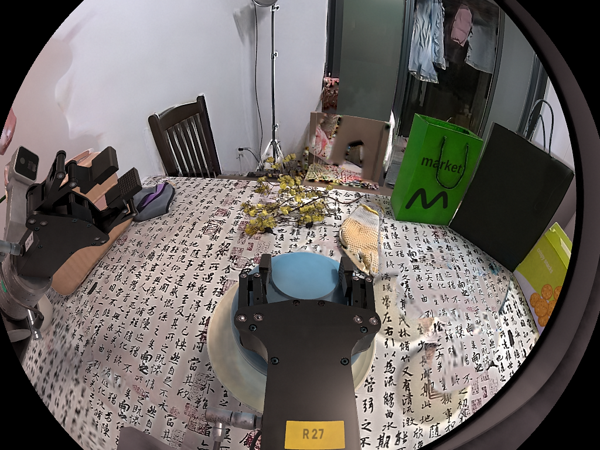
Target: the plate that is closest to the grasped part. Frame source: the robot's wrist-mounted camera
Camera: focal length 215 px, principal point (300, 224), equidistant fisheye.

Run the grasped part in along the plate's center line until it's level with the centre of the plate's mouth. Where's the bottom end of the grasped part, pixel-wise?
(300, 325)
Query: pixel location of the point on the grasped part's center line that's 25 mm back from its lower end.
(301, 307)
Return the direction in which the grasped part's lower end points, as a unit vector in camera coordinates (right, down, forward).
[-0.05, 0.85, 0.52]
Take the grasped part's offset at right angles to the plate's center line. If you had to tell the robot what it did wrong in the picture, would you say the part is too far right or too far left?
I'd say it's too far right.
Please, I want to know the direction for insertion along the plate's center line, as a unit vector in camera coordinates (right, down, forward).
[-0.03, 0.74, 0.67]
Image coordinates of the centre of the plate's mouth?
(290, 332)
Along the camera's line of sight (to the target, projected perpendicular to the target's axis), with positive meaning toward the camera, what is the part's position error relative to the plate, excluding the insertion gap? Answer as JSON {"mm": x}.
{"mm": -8.6}
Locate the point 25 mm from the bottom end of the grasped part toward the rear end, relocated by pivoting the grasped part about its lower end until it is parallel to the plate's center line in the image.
(301, 310)
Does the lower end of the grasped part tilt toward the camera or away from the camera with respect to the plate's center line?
toward
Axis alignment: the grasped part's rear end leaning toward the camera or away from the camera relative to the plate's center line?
away
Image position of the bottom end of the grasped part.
(300, 320)
